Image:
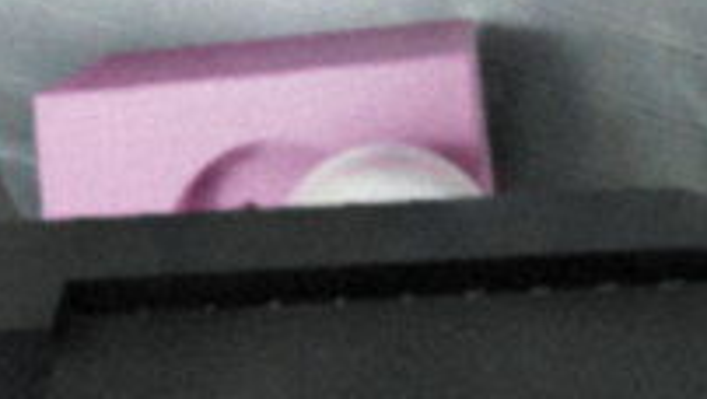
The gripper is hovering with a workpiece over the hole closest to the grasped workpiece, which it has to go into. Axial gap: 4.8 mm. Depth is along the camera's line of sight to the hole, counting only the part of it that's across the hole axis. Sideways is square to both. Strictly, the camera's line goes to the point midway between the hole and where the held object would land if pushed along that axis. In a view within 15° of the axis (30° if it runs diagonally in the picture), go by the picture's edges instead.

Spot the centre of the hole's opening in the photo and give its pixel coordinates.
[281, 266]
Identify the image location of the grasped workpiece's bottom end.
[387, 274]
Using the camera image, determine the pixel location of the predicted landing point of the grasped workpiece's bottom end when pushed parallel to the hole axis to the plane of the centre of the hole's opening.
[390, 262]
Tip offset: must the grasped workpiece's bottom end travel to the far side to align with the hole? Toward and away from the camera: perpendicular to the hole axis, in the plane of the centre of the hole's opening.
Yes
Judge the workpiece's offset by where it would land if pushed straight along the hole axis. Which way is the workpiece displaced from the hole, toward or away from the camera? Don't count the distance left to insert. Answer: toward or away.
toward
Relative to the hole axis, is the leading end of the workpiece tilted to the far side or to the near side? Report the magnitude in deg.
12° to the far side
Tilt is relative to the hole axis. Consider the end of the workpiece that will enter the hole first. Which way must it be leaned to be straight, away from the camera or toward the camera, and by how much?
Toward the camera, 12°
